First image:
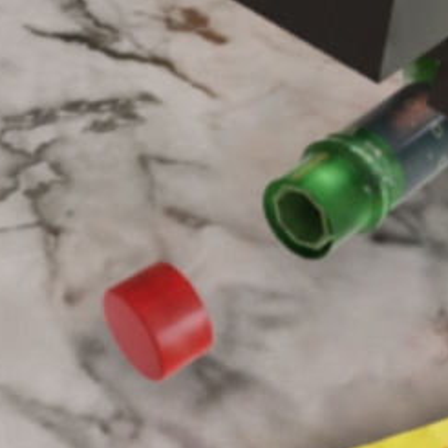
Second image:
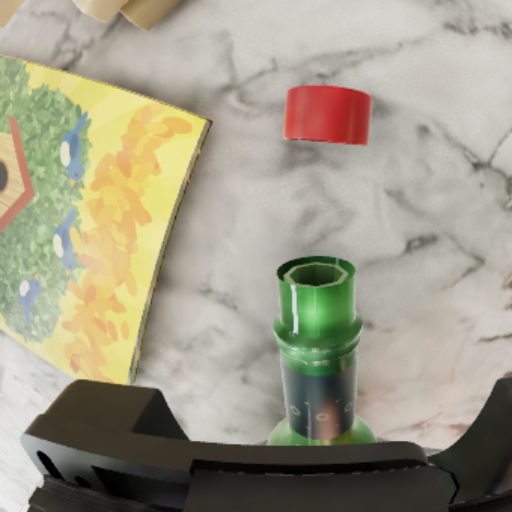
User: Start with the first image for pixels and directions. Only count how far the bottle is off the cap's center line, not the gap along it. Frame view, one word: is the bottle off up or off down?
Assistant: up

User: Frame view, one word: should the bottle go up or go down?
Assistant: down

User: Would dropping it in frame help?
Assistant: Yes

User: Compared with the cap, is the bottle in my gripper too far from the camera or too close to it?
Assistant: It's too close to the camera.

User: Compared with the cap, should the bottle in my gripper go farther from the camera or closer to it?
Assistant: It should go farther from the camera.

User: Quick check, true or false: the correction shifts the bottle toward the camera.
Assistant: False

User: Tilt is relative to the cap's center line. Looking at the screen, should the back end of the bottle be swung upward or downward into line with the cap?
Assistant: downward

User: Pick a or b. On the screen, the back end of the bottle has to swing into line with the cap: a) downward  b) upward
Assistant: a

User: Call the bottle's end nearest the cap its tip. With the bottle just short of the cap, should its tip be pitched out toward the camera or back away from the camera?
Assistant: Back away from the camera
